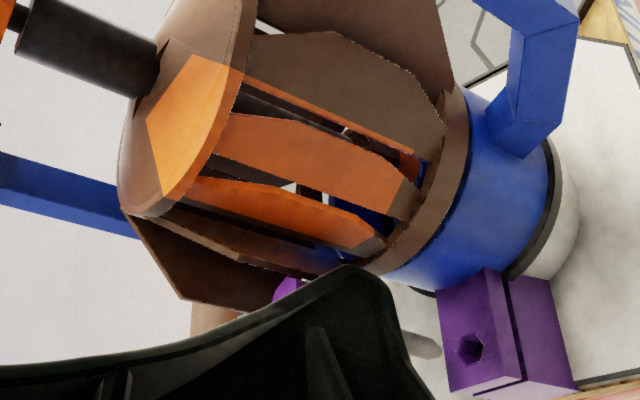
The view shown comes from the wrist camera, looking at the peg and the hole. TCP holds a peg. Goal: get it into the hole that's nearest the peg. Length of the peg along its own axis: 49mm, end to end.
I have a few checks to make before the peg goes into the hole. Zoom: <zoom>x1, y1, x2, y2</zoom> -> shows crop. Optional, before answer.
<zoom>390, 280, 510, 400</zoom>
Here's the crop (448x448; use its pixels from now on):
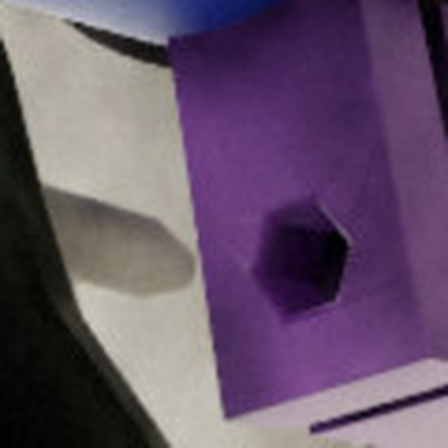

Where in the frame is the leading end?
(185, 270)

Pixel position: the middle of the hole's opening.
(298, 258)

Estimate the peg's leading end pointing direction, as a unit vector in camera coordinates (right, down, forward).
[0.85, 0.33, 0.40]

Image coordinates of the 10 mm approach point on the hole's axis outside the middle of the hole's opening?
(207, 237)

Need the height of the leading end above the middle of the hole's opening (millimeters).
11.1 mm

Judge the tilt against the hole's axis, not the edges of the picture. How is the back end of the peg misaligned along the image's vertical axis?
Tilted up

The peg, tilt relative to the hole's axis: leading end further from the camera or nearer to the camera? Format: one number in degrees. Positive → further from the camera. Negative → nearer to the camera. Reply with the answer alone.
-8.0

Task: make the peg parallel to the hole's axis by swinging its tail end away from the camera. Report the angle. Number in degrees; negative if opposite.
-8.0
